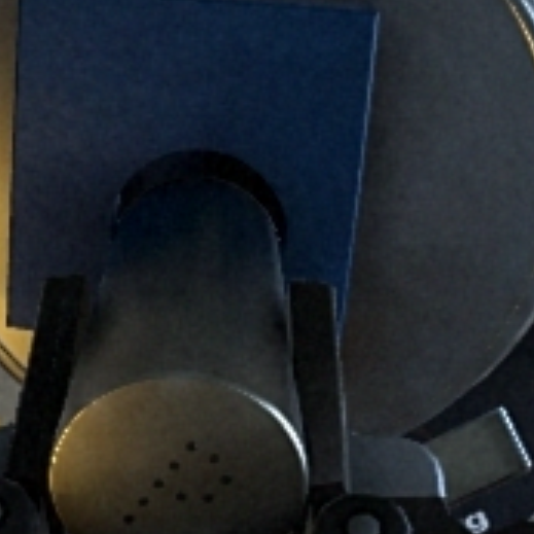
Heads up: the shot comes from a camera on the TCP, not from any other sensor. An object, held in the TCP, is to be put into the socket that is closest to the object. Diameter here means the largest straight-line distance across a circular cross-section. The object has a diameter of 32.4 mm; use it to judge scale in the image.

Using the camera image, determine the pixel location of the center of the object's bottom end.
[195, 255]
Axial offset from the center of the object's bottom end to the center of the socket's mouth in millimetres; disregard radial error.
4 mm
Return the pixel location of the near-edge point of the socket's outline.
[218, 152]
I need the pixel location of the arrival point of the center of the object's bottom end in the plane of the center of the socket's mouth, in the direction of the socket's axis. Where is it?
[197, 247]
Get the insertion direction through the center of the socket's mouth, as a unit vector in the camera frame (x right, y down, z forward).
[0.13, -0.15, 0.98]
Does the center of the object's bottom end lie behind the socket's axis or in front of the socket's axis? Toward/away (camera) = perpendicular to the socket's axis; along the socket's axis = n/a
Behind
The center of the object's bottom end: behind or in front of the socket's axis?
Behind
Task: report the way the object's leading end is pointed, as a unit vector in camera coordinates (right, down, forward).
[0.07, -0.16, 0.98]
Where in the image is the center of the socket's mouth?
[197, 235]
